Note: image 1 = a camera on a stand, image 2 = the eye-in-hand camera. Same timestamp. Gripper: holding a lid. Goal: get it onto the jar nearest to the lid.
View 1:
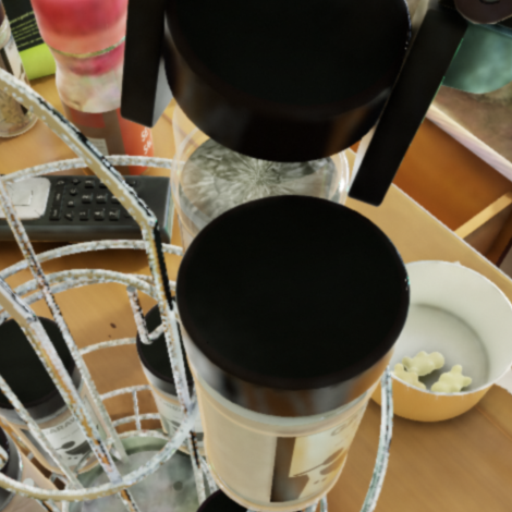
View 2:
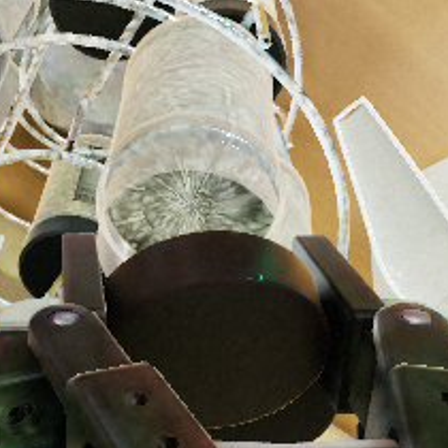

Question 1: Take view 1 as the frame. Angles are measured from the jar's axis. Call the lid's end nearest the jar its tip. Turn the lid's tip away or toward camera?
toward
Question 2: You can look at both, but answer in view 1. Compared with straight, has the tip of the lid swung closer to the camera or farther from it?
farther
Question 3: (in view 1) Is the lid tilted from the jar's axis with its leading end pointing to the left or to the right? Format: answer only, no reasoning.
left
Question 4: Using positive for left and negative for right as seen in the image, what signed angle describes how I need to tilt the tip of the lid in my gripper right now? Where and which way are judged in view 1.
-8°
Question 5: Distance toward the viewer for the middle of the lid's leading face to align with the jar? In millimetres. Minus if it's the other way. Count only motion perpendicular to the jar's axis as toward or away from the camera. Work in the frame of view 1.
-4.3
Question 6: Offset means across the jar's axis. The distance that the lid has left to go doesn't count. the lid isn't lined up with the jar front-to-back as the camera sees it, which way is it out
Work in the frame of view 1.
forward, toward the camera
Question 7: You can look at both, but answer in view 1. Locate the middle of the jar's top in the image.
(259, 166)
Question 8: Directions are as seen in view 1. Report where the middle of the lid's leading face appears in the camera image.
(278, 66)
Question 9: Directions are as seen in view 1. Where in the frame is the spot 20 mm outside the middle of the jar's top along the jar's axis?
(261, 96)
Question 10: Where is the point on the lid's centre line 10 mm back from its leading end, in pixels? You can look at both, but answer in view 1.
(288, 23)
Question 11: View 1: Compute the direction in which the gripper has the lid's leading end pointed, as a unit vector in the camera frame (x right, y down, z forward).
[-0.09, 0.28, 0.96]
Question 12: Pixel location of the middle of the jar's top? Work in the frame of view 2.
(189, 213)
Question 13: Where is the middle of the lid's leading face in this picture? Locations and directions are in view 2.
(203, 312)
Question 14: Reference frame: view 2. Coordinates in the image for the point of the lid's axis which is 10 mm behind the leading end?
(210, 351)
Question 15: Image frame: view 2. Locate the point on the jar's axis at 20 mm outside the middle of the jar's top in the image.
(186, 265)
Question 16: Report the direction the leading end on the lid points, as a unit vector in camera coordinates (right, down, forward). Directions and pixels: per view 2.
[-0.03, -0.66, 0.75]
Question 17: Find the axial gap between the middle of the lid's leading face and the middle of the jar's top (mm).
30.6 mm
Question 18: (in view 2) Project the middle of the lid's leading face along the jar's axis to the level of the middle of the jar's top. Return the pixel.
(205, 227)
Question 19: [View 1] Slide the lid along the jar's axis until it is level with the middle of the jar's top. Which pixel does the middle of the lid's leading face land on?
(272, 180)
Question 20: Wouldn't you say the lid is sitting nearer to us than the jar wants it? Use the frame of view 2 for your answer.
No
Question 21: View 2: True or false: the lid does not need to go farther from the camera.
True
